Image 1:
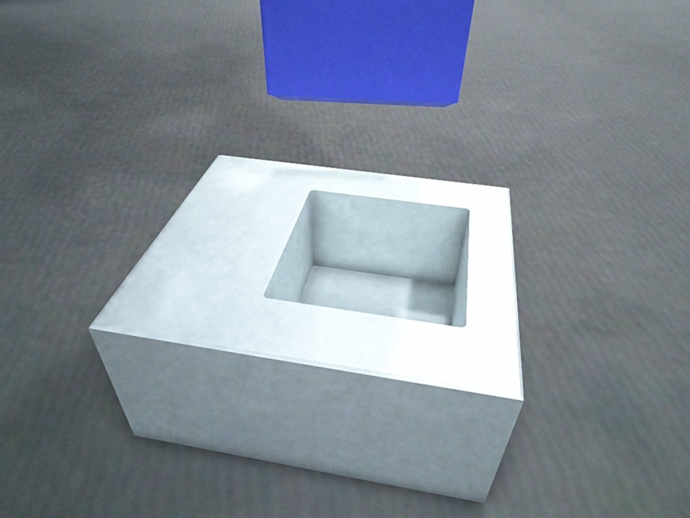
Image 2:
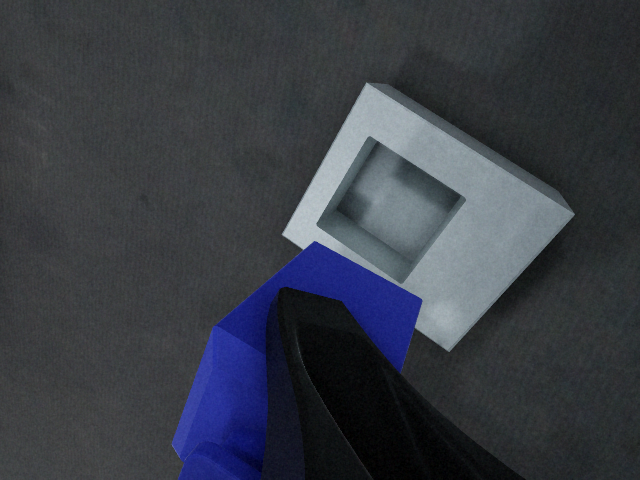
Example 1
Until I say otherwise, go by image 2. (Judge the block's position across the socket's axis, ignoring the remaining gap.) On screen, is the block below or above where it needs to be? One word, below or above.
below
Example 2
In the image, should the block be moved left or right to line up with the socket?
Right
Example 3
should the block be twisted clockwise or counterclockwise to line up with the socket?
clockwise
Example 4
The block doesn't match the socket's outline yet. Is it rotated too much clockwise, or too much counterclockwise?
It's rotated too much counterclockwise.
